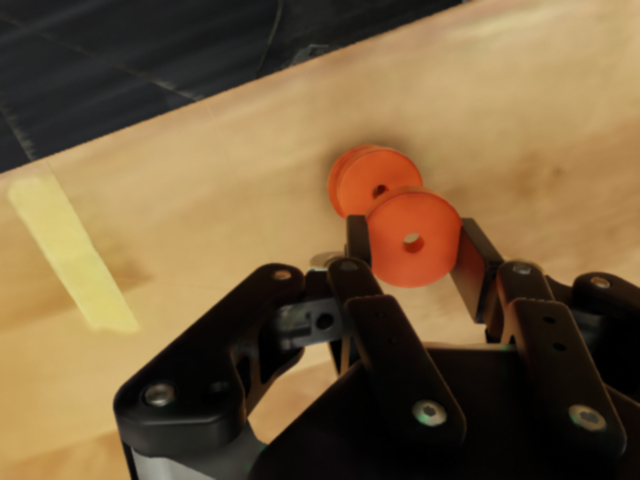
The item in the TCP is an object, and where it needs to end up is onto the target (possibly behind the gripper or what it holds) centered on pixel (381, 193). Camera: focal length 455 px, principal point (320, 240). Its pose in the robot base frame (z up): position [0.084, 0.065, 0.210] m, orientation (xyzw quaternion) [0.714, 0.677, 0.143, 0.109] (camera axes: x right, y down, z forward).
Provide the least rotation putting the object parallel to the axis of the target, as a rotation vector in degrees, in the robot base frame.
[-5, -1, 0]
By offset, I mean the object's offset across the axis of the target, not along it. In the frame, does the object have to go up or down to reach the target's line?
It has to go up in the frame.
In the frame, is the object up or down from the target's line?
It's down from the line in the frame.
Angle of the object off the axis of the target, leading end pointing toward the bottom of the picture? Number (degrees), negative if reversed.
-1
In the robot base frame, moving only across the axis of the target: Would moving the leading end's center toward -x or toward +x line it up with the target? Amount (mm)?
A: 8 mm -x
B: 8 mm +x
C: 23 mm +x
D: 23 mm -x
A
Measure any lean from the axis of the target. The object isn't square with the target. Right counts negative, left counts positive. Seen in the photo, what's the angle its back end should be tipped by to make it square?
-5°
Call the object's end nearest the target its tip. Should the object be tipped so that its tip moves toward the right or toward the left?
Its tip should move toward the left.
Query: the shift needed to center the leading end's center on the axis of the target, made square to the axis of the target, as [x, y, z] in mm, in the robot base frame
[-7.6, -4.7, 0.0]
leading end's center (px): (408, 232)
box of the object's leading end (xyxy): [359, 184, 458, 276]
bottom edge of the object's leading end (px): (404, 276)
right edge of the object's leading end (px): (457, 233)
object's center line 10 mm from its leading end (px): (412, 242)
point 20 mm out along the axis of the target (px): (390, 205)
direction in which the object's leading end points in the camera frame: [0.03, -0.37, 0.93]
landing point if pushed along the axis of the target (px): (391, 209)
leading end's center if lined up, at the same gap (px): (396, 213)
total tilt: 5 degrees
